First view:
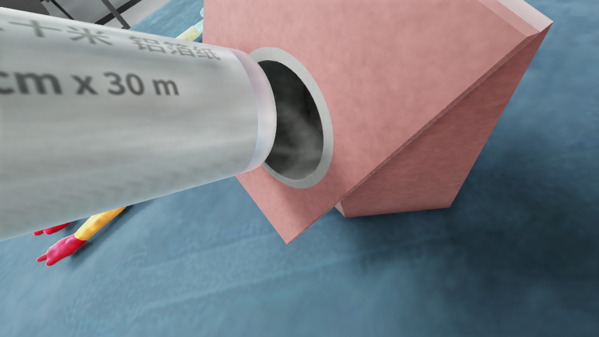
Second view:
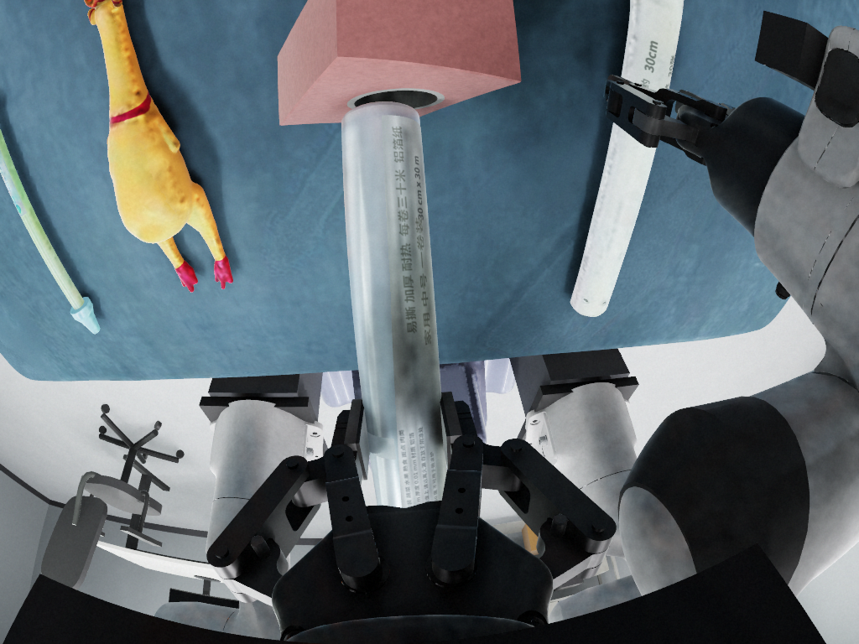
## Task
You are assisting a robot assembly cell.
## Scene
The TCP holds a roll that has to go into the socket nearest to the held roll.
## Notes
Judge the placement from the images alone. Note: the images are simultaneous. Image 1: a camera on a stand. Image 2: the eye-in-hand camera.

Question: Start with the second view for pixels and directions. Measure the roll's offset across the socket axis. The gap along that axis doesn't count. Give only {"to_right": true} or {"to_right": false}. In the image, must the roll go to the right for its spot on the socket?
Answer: {"to_right": true}

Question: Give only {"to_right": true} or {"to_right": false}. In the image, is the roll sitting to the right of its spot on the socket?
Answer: {"to_right": false}

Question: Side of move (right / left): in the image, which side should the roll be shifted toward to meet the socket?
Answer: Right

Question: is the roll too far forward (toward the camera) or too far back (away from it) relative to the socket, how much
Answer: too far forward, 4.0 mm

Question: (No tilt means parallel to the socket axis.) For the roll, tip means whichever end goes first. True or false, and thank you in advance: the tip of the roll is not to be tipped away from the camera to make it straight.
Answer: True

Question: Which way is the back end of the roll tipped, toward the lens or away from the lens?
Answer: Toward the lens
